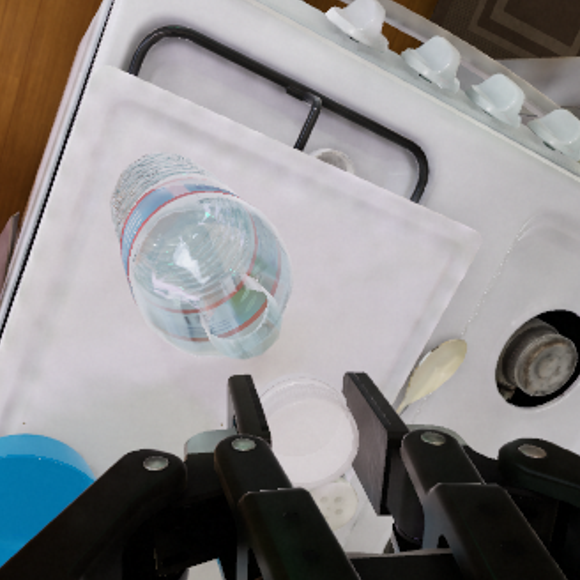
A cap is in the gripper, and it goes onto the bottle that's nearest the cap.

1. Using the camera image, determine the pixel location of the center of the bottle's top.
(246, 325)
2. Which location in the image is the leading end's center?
(297, 419)
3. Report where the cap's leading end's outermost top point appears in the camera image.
(299, 371)
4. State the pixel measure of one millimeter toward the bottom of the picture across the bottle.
2.9
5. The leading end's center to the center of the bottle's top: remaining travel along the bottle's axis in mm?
35.5 mm
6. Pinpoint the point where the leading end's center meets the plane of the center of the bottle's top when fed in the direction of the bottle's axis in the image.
(260, 363)
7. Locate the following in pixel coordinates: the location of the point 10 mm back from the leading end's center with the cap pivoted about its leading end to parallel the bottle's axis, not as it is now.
(310, 438)
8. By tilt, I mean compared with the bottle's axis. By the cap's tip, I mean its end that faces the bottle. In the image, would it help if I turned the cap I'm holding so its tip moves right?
No
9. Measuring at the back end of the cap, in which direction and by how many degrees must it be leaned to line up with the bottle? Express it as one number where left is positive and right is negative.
-10°
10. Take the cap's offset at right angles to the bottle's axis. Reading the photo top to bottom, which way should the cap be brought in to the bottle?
Toward the top
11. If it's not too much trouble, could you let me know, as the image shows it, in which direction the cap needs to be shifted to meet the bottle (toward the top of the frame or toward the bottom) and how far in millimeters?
Toward the top of the frame, 14.1 mm
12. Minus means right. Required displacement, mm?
5.2 mm
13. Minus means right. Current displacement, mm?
-5.2 mm
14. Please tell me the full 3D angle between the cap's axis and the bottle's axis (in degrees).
10
